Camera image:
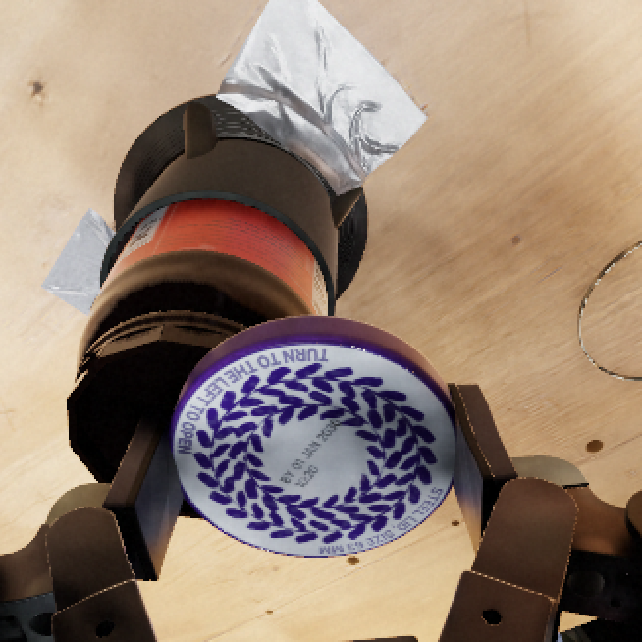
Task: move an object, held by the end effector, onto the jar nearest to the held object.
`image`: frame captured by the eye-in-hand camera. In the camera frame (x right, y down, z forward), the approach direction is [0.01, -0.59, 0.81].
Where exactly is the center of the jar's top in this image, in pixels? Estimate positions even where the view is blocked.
x=185, y=440
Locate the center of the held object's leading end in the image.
x=314, y=434
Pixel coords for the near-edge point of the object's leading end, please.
x=341, y=315
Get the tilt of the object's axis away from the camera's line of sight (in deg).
40 degrees
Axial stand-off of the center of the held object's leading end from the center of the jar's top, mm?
4.9 mm
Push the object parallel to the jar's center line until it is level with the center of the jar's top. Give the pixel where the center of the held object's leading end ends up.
x=315, y=421
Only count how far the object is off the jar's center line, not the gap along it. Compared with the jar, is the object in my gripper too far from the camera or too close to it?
It's too close to the camera.
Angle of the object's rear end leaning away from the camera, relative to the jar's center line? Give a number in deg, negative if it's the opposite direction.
-1
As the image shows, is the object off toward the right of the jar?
Yes
